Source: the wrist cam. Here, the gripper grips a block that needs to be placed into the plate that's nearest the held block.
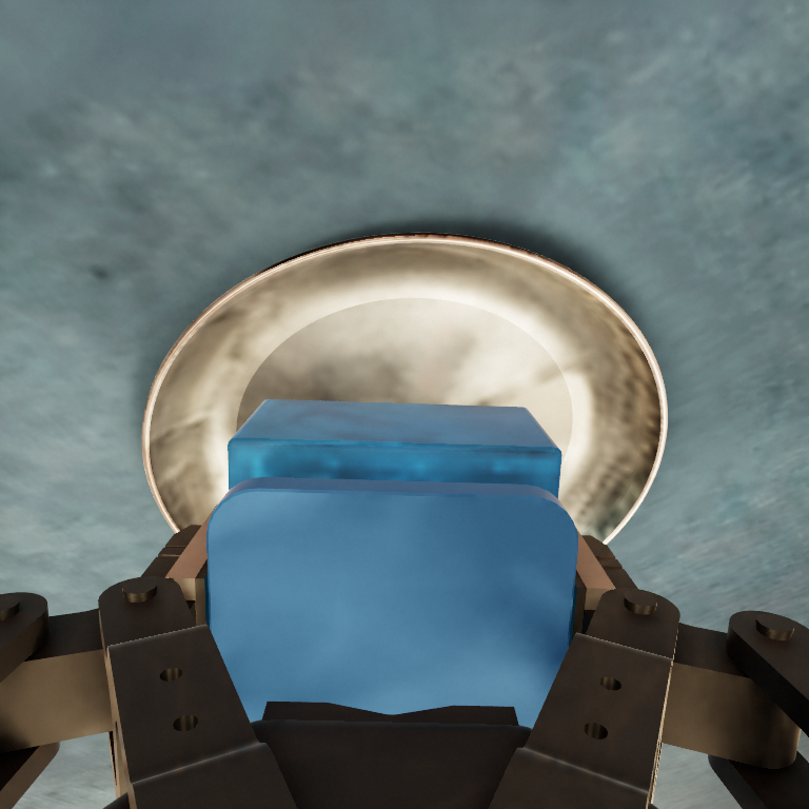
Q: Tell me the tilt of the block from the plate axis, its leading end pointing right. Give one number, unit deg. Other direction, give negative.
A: 1.4
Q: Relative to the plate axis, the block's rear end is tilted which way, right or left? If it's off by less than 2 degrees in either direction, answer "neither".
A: neither
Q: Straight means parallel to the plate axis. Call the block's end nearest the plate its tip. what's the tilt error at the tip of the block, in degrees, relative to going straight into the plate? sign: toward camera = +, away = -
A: -25.8°
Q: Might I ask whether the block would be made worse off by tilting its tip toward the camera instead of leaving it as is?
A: No
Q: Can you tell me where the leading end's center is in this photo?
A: [392, 525]
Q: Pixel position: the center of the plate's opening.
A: [409, 475]
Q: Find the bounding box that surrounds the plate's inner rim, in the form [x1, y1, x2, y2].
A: [150, 245, 661, 619]
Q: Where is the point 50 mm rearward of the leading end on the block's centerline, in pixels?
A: [389, 642]
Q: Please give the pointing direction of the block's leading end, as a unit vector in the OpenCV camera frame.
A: [-0.01, -0.23, 0.97]
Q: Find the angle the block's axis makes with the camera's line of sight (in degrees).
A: 23.4 degrees
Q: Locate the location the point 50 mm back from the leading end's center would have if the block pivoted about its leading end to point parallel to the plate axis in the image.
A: [404, 729]
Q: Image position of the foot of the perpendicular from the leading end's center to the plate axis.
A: [414, 526]
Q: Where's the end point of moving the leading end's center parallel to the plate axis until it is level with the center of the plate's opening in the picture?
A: [389, 474]
